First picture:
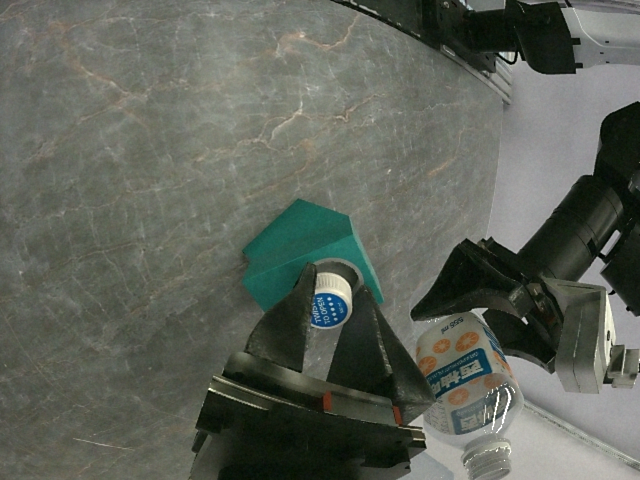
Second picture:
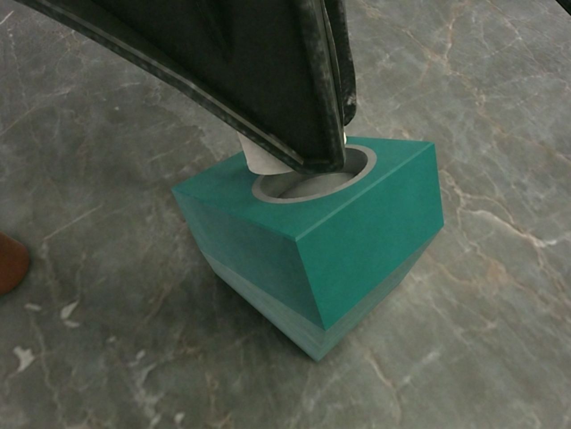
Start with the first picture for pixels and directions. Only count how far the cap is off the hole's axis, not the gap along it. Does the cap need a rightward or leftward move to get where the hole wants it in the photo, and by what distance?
Rightward, 4.1 mm
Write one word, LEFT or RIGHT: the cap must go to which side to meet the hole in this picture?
RIGHT
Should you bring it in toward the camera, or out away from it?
In toward the camera
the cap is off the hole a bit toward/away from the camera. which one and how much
away, 2.2 mm
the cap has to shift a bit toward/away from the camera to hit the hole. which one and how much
toward, 2.2 mm
